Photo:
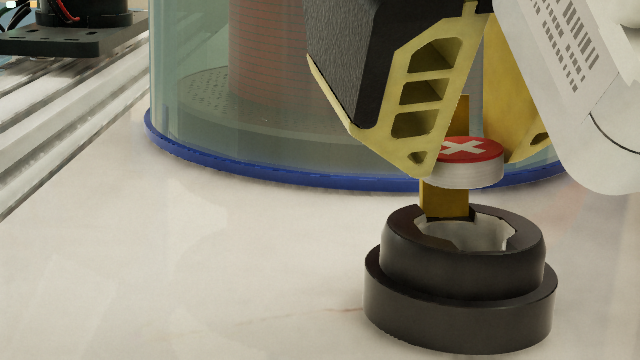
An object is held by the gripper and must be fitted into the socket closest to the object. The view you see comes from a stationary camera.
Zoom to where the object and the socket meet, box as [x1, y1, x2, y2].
[370, 120, 560, 310]
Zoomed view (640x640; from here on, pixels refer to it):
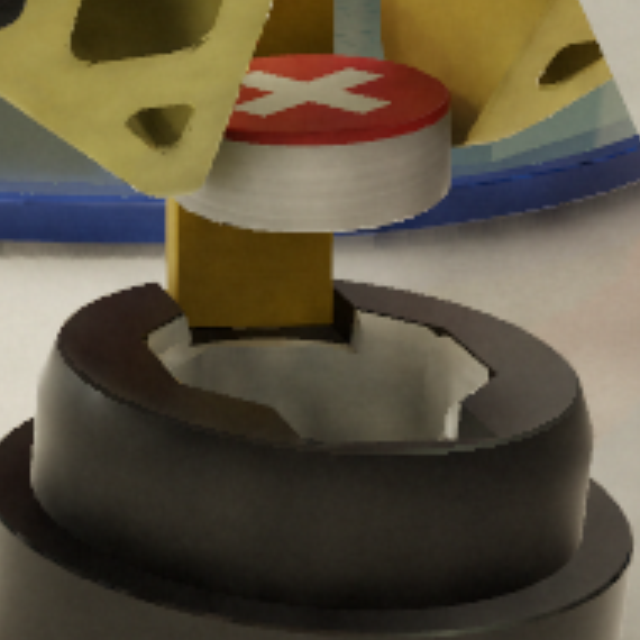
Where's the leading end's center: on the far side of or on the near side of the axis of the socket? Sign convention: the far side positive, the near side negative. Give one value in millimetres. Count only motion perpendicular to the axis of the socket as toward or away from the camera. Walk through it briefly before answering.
Leading end at (308,188), socket at (325,362)
Gap along the axis ≈ 12.9 mm
Pushed straight in, it lands at (293,342)
Its miss has a component of 17.2 px to the far side
Scale that way ≈ 4.13 px/mm
Offset = 17.2 / 4.13 = 4.2 mm
So: 4.2
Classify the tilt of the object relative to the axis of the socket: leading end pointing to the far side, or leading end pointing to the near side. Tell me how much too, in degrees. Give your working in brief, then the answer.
Leading end at (308,188)
10 mm back along its center line: (307,67)
If it were straight, that would be at (319,66)
The difference has a component of 1.4 px to the near side
At about 3.01 px/mm, that's 1.4 / 3.01 = 0.5 mm
Its upper end leans asin(0.5 / 10) = 3° that way, so its leading end points to the far side
So: Far side, 3°
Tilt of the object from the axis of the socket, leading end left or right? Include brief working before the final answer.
Leading end at (308,188)
10 mm back along its center line: (307,67)
If it were straight, that would be at (319,66)
The difference has a component of 12.2 px left
At about 12.95 px/mm, that's 12.2 / 12.95 = 0.9 mm
Its upper end leans asin(0.9 / 10) = 5° that way, so its leading end points right
So: Right
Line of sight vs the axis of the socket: 71°
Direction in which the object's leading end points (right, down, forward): [0.06, 0.95, 0.32]
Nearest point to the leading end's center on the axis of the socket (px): (341,206)
